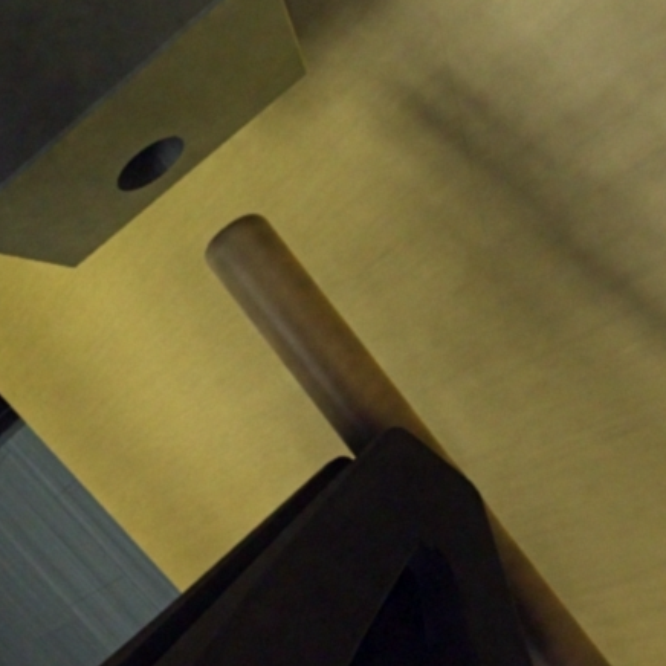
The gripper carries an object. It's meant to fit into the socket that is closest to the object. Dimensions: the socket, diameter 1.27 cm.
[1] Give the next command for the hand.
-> Shift the object 3.3 mm left and 6.4 mm towards the camera. Then push it straight in.
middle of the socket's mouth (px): [151, 164]
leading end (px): [229, 231]
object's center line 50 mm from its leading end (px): [444, 508]
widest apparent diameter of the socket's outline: 81 px
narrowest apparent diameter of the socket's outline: 32 px
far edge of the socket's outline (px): [160, 176]
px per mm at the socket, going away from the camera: 2.5
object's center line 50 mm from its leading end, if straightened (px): [444, 508]
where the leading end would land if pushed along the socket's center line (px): [176, 164]
